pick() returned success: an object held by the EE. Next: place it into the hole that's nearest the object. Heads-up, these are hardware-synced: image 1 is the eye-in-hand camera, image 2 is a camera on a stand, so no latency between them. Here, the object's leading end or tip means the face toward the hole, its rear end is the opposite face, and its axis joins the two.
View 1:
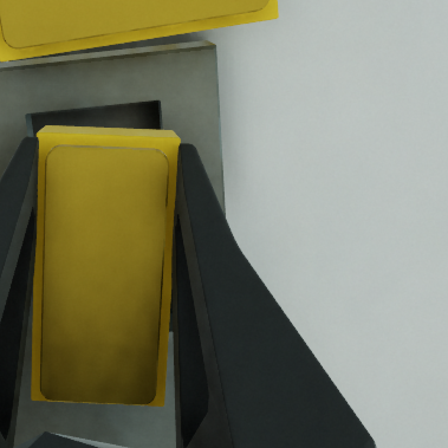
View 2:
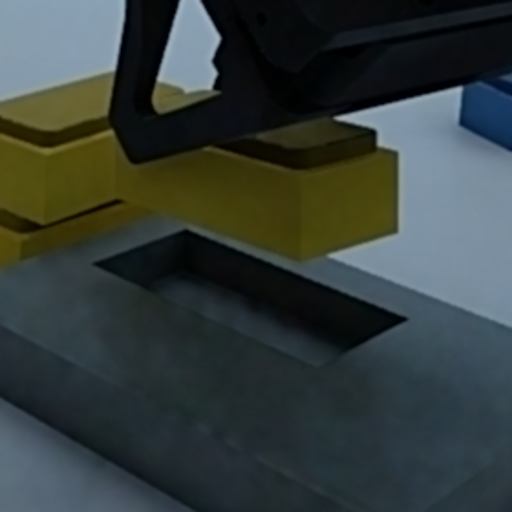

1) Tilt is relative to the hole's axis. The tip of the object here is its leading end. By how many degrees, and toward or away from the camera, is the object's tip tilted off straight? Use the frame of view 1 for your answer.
6 degrees, away from the camera.
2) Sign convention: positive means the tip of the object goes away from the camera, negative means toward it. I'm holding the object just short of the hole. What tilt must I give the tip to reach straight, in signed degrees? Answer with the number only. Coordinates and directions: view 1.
-6
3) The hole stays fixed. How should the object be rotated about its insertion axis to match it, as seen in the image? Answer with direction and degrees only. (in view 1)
counterclockwise 8 degrees
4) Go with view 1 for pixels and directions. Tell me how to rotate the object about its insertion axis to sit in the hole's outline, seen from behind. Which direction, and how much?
Counterclockwise, 8 degrees
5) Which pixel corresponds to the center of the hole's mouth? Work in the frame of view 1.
(105, 227)
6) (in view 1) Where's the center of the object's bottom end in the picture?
(103, 252)
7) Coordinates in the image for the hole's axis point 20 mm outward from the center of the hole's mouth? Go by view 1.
(104, 253)
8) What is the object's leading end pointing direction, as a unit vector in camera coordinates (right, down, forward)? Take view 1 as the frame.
[0.03, -0.19, 0.98]
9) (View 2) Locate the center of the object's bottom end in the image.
(249, 214)
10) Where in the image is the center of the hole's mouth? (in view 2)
(244, 290)
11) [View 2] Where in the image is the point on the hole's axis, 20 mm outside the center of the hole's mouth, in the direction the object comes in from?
(250, 212)
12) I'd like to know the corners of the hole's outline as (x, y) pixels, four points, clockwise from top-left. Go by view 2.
(90, 263), (186, 228), (410, 319), (317, 367)
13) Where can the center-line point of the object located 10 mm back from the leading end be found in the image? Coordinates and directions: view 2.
(249, 173)
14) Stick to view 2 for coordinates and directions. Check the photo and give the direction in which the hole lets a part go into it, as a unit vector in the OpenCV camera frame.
[-0.04, 0.97, 0.22]
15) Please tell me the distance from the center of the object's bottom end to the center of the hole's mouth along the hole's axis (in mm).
19.5
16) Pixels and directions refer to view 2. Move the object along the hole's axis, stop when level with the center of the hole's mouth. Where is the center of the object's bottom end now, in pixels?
(244, 290)
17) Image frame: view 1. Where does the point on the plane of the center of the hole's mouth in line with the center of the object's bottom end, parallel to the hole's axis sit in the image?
(104, 227)
